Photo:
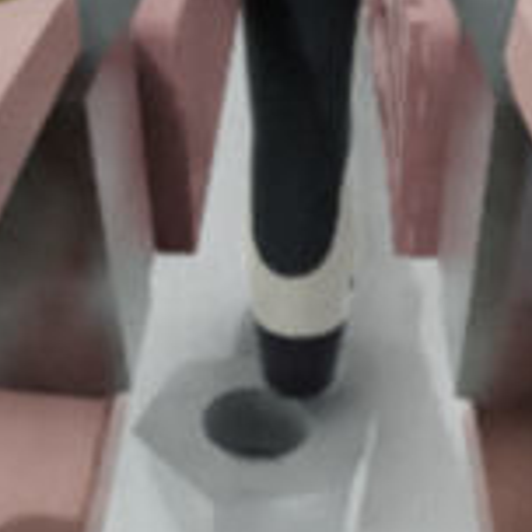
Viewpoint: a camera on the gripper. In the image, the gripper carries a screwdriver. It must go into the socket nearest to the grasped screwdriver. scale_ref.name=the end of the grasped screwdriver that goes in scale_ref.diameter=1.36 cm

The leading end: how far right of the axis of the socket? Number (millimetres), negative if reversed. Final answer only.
5.8
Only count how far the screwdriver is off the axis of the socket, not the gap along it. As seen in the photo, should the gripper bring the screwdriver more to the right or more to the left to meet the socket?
It should bring it more to the left.
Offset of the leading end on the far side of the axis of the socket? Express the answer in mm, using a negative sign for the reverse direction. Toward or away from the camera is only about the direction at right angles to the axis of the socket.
8.2
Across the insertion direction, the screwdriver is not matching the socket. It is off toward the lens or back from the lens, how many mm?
Back from the lens, 8.2 mm.
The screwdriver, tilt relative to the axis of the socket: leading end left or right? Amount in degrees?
4° right
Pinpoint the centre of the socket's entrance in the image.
(256, 422)
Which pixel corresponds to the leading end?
(299, 385)
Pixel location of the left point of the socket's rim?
(201, 415)
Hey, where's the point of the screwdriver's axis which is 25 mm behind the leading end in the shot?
(300, 250)
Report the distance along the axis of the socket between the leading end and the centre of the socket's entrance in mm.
1.1 mm
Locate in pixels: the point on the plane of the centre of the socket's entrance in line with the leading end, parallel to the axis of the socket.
(299, 390)
